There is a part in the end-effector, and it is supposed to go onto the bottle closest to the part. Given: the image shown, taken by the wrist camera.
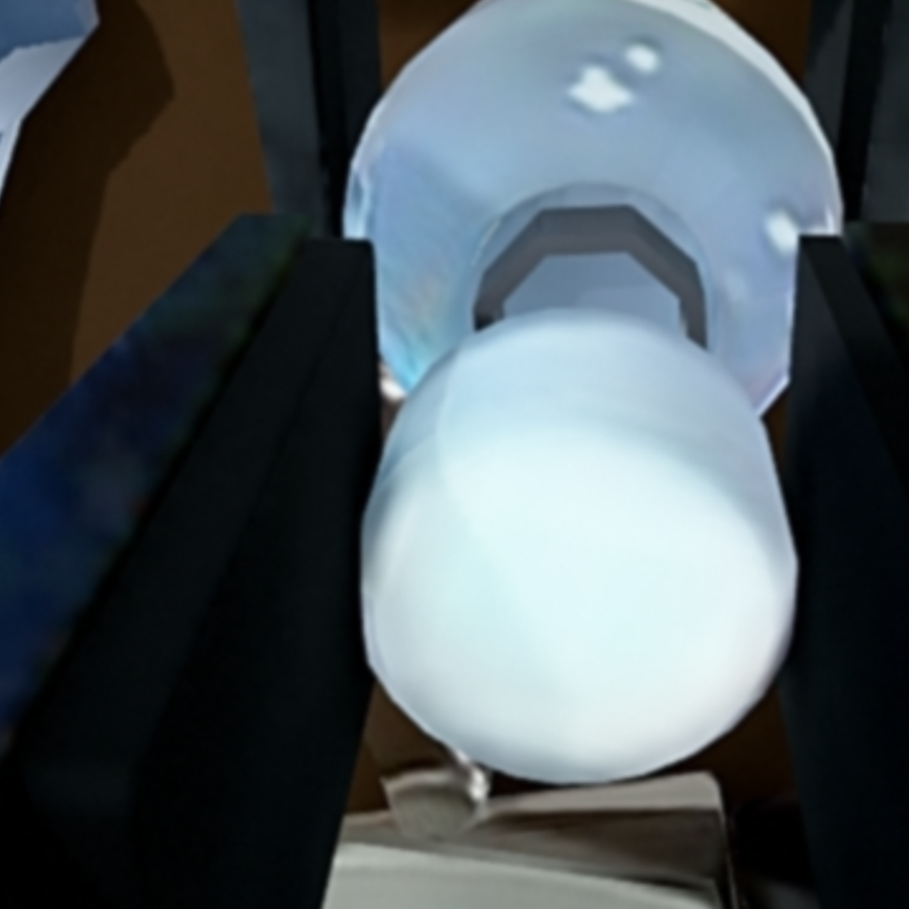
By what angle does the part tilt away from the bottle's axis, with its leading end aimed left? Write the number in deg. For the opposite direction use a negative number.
0
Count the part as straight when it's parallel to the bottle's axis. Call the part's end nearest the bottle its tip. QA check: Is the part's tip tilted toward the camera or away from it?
The tip is tilted 5° toward the camera.
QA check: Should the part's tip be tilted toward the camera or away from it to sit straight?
The tip should be tilted 5° away from the camera.
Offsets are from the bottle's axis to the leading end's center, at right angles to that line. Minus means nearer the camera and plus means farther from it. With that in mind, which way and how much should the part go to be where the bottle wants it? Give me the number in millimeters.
-1.8 mm
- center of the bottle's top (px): (591, 348)
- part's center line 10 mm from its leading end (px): (574, 585)
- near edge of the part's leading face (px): (579, 306)
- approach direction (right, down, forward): [0.01, -0.26, 0.96]
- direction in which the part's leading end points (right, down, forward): [0.02, -0.34, 0.94]
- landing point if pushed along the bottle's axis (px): (580, 373)
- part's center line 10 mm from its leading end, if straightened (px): (576, 571)
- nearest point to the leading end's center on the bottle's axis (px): (591, 460)
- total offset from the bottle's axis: 2.0 mm
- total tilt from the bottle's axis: 5 deg
